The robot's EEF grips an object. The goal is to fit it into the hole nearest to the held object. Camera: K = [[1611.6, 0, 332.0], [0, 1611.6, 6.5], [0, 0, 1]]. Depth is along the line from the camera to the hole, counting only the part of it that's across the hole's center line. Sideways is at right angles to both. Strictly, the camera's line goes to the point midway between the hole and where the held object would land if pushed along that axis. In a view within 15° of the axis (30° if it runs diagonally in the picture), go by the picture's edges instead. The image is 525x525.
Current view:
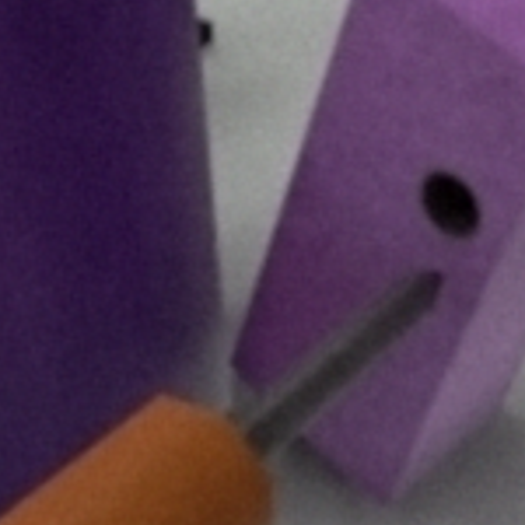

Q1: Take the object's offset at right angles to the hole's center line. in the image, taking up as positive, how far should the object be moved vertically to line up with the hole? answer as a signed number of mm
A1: +5.4 mm
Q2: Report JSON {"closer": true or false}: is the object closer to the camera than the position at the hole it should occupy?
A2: {"closer": false}
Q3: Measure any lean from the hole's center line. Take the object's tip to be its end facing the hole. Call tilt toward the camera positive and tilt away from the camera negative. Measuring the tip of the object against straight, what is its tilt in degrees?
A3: -11°
